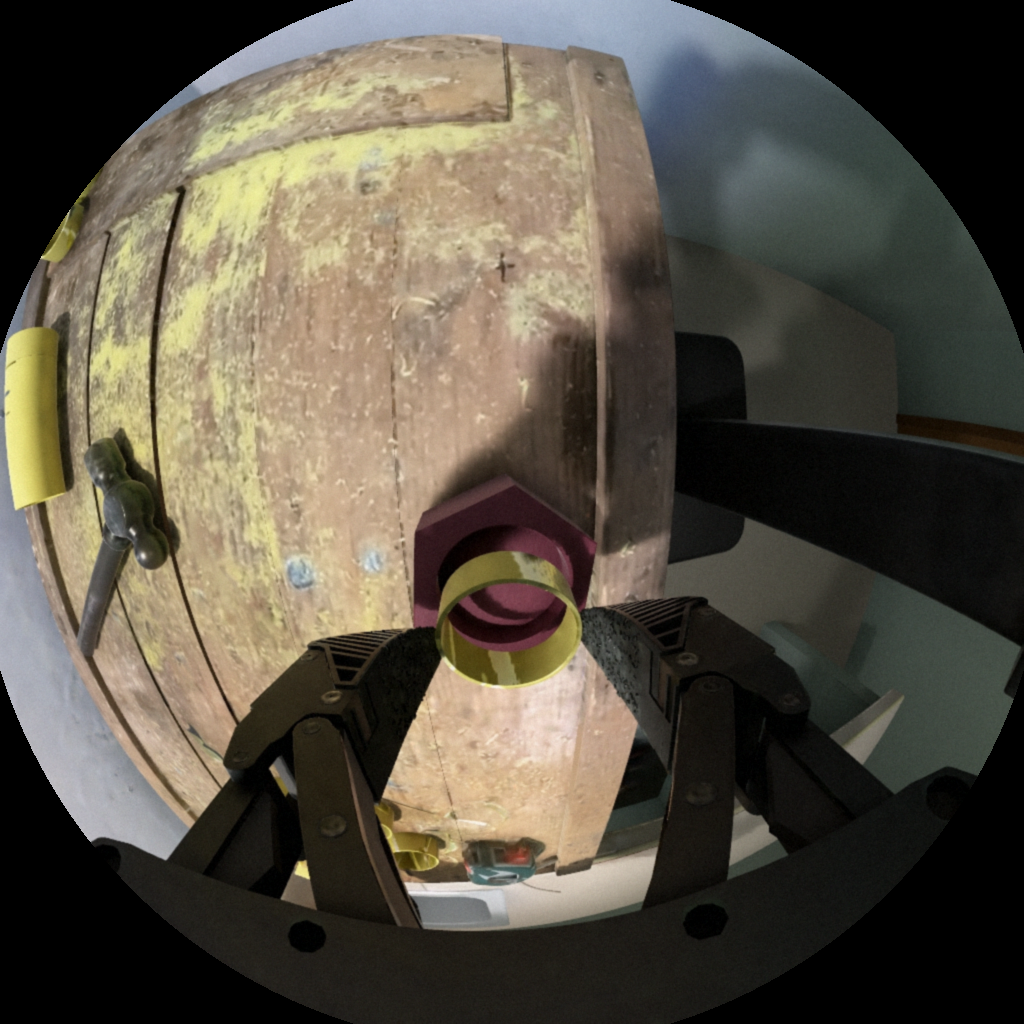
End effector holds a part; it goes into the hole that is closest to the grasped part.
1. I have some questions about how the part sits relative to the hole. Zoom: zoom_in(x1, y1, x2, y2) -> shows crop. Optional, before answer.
zoom_in(340, 460, 610, 730)
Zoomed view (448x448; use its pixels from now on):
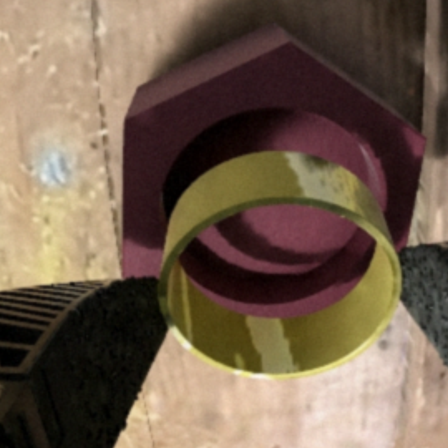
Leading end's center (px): [277, 243]
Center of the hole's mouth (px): [272, 213]
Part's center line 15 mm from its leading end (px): [280, 284]
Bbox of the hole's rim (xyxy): [159, 107, 380, 304]
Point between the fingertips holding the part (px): [279, 259]
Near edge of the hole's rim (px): [245, 109]
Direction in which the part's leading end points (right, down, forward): [-0.06, -0.37, 0.93]
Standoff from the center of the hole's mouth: 12.2 mm
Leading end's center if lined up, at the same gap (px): [278, 235]
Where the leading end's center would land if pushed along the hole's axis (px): [271, 221]

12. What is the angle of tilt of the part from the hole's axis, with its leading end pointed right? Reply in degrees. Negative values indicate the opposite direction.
6

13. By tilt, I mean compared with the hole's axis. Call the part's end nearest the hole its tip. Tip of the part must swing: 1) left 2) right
1

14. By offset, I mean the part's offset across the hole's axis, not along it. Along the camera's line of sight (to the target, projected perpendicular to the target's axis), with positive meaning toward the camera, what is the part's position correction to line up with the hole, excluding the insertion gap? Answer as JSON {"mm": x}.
{"mm": 2.2}

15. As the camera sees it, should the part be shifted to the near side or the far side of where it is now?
the near side

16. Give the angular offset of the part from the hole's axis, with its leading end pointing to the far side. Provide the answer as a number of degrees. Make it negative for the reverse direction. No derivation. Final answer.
-7

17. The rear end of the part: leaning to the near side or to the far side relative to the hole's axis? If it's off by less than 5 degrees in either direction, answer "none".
Far side
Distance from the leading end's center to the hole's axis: 2.3 mm
